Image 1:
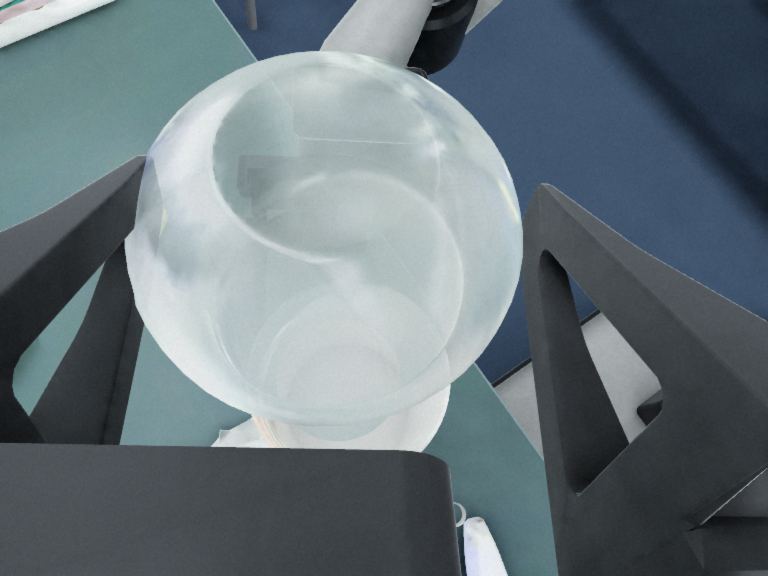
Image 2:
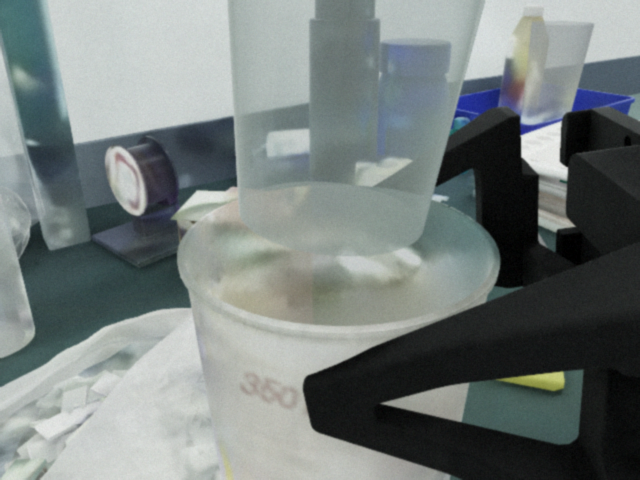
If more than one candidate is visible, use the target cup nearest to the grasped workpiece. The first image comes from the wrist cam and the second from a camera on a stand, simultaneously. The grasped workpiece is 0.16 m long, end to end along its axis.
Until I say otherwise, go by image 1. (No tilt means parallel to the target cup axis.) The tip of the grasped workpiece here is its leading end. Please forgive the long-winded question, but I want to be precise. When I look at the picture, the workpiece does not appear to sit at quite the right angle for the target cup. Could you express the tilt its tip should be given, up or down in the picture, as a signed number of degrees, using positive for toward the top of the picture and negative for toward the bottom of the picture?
+5°

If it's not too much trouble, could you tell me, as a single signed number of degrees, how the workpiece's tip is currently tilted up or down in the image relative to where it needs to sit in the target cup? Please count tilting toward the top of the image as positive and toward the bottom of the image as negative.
-5°

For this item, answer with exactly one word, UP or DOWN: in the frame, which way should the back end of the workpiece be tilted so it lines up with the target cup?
DOWN

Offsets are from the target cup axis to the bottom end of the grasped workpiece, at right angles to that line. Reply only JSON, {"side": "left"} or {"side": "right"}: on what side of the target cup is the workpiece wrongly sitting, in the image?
{"side": "left"}

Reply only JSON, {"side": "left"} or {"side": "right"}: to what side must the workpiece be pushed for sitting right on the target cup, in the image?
{"side": "right"}

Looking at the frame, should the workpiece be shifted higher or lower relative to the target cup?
Higher

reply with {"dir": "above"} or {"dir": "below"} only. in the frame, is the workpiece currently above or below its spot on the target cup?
{"dir": "below"}

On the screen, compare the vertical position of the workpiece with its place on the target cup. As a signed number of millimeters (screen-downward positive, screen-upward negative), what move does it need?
-1.7 mm
